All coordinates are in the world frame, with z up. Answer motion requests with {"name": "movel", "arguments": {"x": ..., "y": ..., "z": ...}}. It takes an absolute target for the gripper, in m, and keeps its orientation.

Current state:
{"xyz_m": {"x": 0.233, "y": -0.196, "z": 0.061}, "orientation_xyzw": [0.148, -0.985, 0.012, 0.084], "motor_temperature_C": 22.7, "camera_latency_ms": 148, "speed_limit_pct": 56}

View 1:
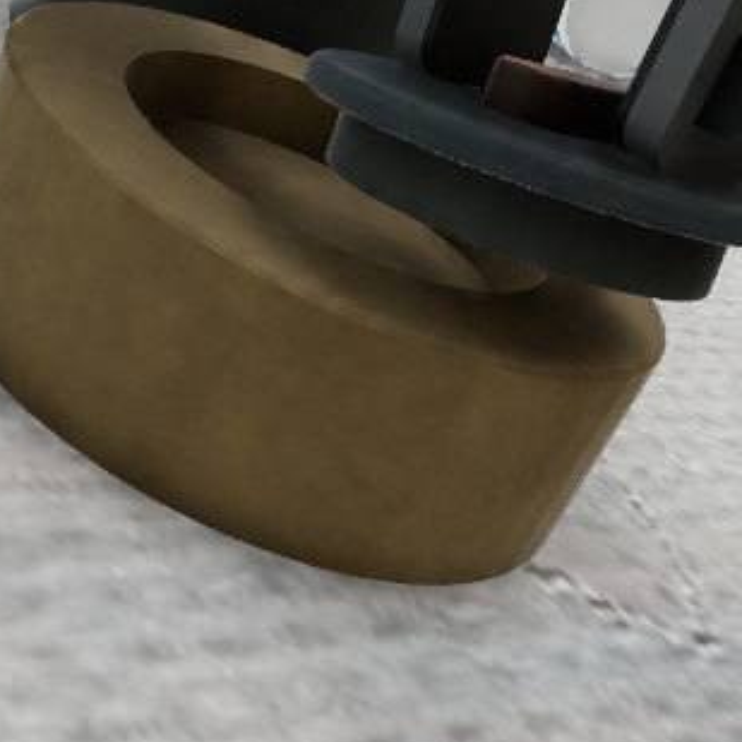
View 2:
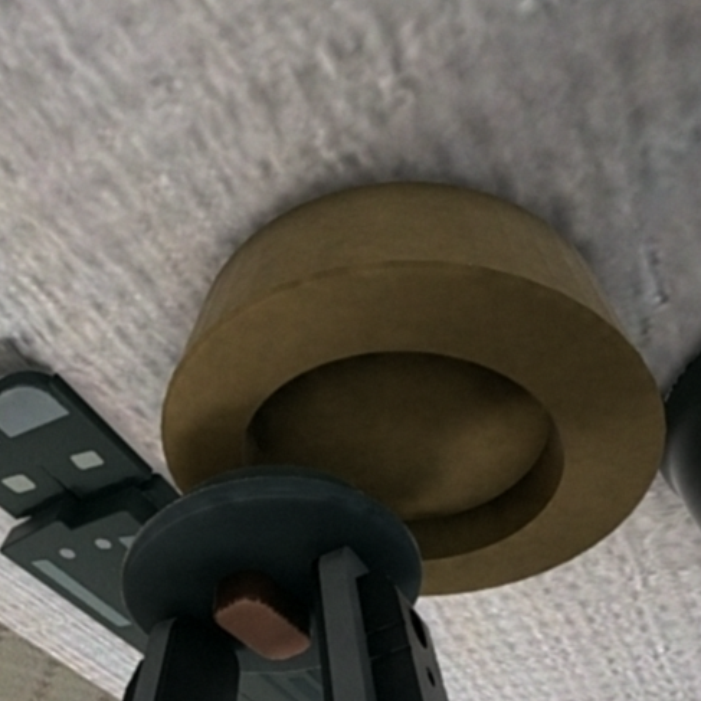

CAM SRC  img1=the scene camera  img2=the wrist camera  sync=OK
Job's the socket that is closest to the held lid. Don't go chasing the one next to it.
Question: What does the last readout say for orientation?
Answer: [0.148, -0.985, 0.012, 0.084]

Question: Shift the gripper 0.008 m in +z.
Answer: {"name": "movel", "arguments": {"x": 0.233, "y": -0.196, "z": 0.069}}

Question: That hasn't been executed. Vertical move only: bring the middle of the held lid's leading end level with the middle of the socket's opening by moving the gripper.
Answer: {"name": "movel", "arguments": {"x": 0.233, "y": -0.196, "z": 0.052}}
